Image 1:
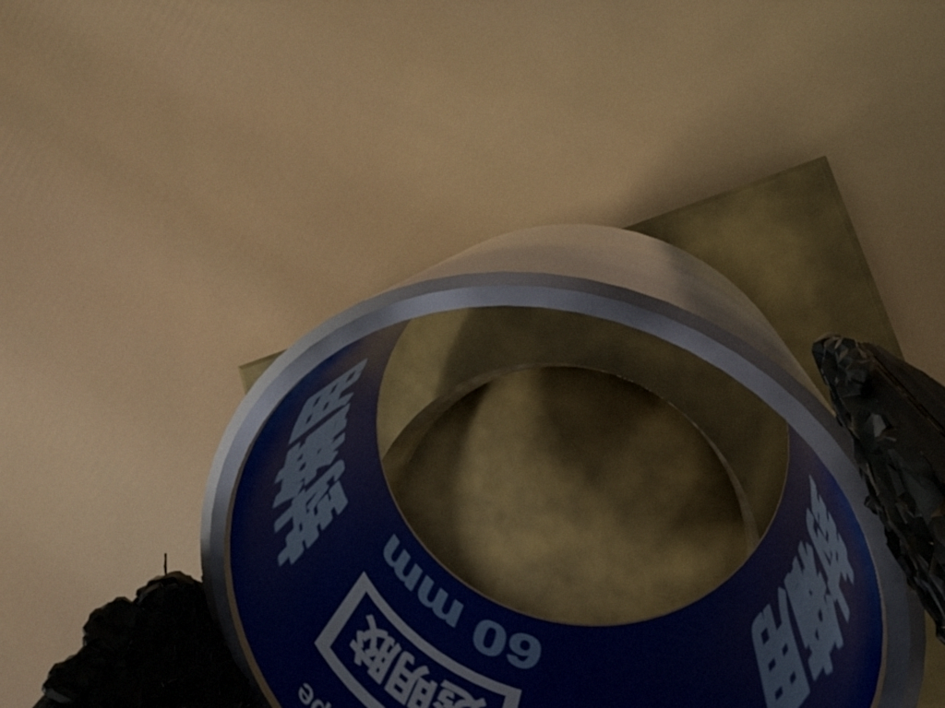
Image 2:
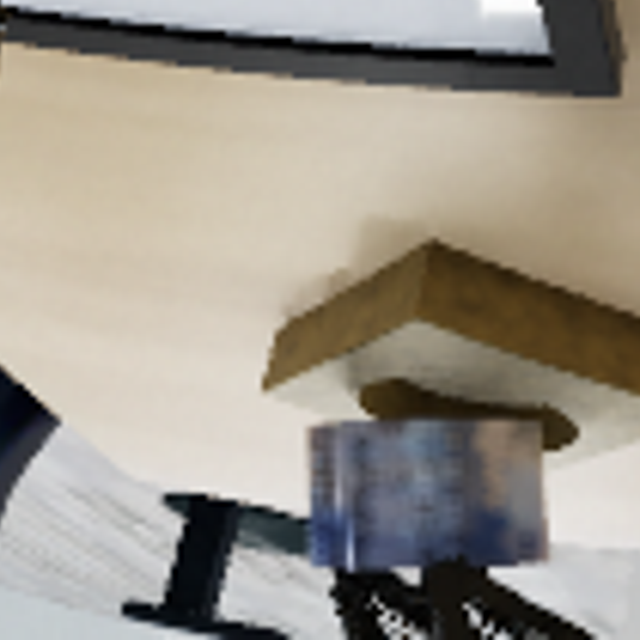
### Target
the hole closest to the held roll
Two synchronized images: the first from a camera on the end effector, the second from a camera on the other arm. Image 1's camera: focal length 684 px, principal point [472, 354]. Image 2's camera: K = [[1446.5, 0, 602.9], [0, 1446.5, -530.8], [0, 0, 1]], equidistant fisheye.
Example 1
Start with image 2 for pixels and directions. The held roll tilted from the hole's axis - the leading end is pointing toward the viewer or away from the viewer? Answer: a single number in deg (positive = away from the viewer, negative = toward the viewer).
-13
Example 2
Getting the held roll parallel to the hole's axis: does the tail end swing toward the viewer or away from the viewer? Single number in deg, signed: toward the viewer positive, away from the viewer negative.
13
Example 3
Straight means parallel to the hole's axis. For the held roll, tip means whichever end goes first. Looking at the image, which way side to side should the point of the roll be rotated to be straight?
Right
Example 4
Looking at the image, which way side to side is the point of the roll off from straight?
Left
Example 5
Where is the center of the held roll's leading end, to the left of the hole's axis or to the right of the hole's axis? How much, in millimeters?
Left, 15 mm
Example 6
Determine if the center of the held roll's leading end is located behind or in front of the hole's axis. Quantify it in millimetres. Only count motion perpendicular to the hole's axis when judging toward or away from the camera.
In front, 22 mm
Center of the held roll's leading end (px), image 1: [568, 448]
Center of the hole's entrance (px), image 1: [546, 564]
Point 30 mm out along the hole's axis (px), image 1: [522, 609]
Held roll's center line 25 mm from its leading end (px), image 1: [550, 512]
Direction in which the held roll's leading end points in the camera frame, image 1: [0.24, -0.27, 0.93]
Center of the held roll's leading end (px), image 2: [423, 427]
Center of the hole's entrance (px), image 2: [466, 419]
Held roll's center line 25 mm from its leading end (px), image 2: [426, 493]
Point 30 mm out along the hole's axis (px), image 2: [453, 490]
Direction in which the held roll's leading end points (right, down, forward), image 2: [-0.08, -0.74, 0.67]
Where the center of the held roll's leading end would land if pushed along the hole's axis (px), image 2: [430, 394]
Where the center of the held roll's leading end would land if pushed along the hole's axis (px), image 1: [575, 442]
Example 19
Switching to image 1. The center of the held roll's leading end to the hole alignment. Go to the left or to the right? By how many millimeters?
Left, 6 mm
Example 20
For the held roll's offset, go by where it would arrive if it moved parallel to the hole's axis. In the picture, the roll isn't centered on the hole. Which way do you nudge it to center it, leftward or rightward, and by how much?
Leftward, 6 mm
